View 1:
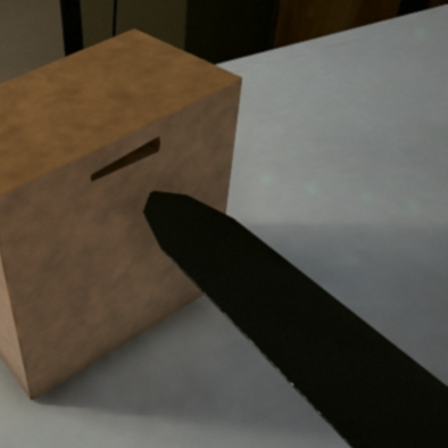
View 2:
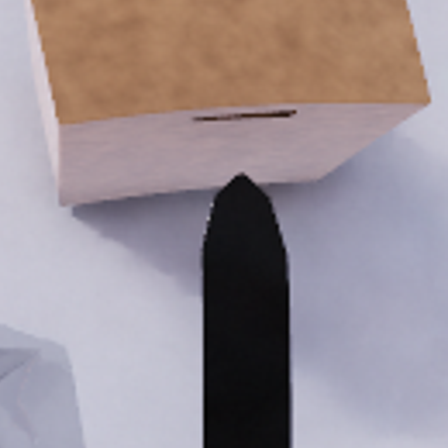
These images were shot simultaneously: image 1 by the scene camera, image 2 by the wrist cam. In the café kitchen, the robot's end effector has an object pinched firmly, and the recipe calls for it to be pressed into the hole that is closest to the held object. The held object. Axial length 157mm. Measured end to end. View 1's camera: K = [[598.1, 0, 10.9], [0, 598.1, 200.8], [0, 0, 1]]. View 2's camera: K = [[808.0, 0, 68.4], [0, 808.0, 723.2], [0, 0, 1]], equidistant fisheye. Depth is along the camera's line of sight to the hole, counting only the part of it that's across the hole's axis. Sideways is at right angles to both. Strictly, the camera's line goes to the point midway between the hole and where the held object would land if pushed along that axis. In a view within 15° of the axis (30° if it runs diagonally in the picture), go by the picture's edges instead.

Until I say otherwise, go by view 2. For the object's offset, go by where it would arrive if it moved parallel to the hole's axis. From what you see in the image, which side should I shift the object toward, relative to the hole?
The right
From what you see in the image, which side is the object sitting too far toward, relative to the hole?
The left
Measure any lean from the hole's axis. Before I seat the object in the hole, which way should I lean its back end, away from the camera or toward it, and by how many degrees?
Away from the camera, by 6.1 degrees.
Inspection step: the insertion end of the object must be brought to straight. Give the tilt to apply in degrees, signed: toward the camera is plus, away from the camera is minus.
6.1°
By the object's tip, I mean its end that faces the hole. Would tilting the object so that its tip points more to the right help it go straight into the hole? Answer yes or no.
no
